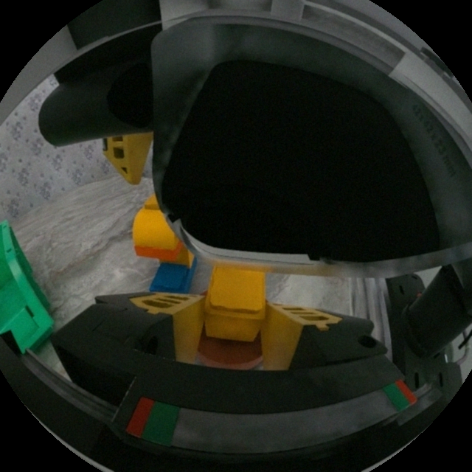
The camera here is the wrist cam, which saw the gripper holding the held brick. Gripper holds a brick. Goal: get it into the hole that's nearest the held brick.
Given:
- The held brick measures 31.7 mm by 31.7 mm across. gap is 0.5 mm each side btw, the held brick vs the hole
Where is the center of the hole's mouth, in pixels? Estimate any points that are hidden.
(232, 319)

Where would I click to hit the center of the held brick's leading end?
(232, 319)

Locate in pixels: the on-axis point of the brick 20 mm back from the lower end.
(234, 306)

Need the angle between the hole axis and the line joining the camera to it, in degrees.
31 deg

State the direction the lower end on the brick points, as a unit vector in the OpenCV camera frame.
[-0.08, 0.76, 0.65]

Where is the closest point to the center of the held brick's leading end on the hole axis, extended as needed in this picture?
(232, 316)

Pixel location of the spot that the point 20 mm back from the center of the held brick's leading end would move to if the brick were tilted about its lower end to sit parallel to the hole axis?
(234, 303)

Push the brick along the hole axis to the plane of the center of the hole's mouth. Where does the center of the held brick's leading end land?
(231, 321)

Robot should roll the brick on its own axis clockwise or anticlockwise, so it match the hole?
anticlockwise

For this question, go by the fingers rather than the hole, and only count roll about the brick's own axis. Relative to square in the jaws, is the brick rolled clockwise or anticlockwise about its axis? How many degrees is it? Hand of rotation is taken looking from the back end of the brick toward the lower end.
clockwise, 1 deg

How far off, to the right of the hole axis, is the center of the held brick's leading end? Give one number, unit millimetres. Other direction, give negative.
0

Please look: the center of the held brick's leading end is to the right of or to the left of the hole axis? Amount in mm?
0 mm

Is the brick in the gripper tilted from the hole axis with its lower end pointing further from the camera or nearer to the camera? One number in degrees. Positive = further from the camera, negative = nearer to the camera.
7

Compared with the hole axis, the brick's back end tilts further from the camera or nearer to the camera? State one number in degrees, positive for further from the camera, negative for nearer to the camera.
-7

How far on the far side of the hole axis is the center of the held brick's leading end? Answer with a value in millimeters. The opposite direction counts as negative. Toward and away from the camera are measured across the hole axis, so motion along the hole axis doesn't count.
-2
